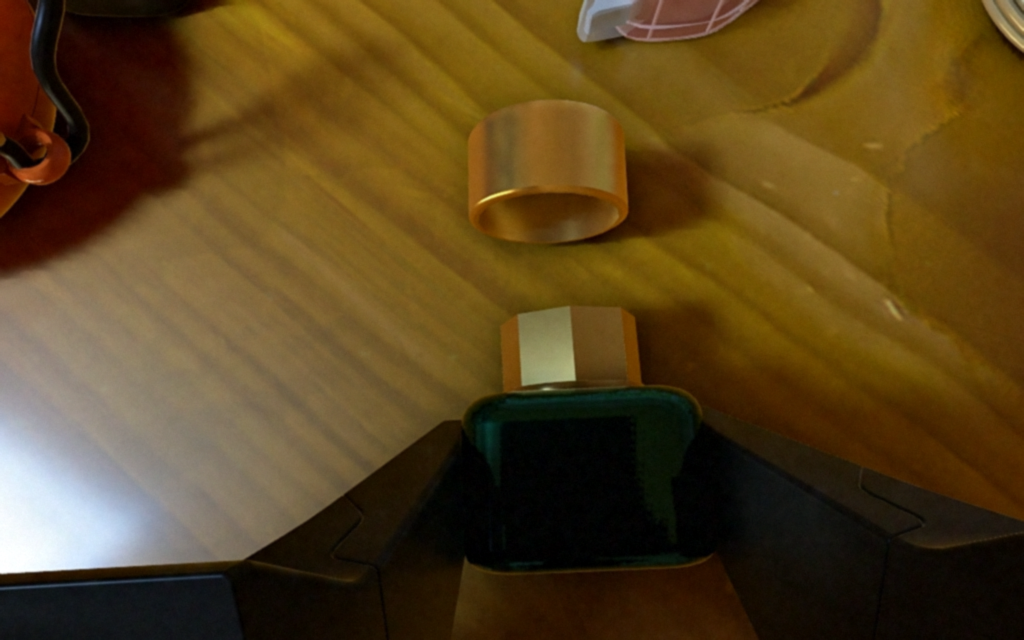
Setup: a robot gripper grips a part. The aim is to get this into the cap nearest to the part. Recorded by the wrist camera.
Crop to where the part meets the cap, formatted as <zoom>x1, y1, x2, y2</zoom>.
<zoom>320, 90, 870, 640</zoom>
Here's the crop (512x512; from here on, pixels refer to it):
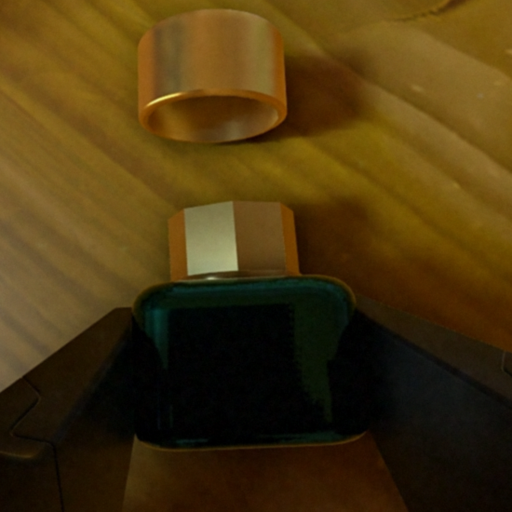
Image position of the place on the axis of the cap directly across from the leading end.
(215, 211)
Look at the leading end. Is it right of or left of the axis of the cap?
right
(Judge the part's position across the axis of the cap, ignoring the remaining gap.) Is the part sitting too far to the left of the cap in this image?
No
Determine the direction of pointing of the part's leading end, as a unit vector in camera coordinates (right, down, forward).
[-0.04, -0.97, 0.24]
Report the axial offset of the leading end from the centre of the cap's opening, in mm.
19 mm
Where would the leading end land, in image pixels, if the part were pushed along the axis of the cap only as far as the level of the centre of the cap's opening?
(226, 125)
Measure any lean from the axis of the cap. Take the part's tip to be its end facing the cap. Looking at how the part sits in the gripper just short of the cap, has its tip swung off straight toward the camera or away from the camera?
Its tip has swung 3° away from the camera.
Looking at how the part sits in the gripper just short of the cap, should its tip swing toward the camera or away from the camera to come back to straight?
Its tip should swing 3° toward the camera.
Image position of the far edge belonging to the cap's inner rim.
(213, 141)
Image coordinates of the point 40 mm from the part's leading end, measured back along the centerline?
(243, 420)
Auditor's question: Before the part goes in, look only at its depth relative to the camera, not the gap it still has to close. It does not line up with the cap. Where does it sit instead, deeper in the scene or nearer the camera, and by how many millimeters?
Deeper in the scene, 3 mm
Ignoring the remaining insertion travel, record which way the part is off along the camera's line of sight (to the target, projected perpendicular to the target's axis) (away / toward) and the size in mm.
Away, 3 mm
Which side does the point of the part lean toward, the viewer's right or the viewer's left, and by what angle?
The viewer's left, 2°
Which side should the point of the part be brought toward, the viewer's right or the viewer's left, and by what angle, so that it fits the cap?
The viewer's right, 2°
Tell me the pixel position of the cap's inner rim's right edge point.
(278, 117)
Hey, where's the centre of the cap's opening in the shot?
(212, 121)
